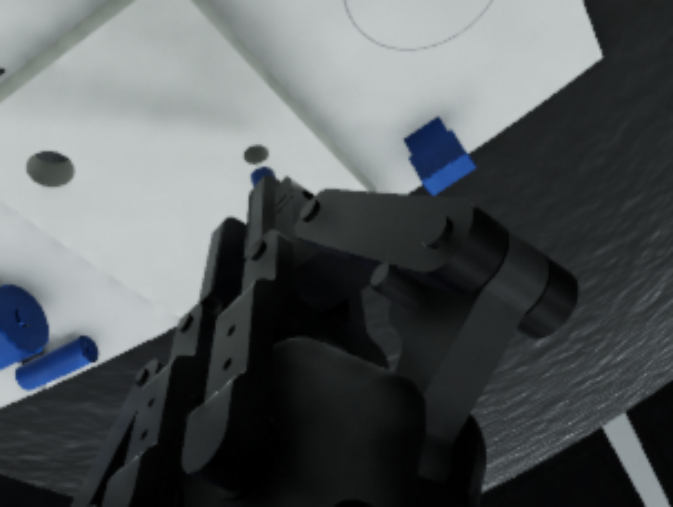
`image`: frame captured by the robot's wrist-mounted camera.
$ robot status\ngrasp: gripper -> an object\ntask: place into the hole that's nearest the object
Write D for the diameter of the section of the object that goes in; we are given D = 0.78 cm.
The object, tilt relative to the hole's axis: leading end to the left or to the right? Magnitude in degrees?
Hard to tell from this view: probably between 23.0 deg left and 12.0 deg right. A closer look or another angle would help.
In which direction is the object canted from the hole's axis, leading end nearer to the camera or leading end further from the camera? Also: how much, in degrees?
Hard to tell from this view: somewhere between 27.0 deg nearer and 7.0 deg further. A closer look or another angle would help.
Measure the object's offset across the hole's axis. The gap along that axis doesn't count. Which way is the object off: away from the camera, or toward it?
toward
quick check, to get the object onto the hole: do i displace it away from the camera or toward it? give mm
away from the camera, 10 mm
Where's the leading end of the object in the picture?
[262, 174]
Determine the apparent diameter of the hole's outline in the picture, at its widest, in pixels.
25 px
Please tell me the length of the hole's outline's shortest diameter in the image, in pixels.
18 px
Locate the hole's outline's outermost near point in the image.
[253, 146]
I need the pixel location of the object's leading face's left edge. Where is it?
[250, 177]
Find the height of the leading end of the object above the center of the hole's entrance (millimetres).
20 mm
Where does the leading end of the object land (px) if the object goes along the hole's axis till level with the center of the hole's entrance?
[251, 134]
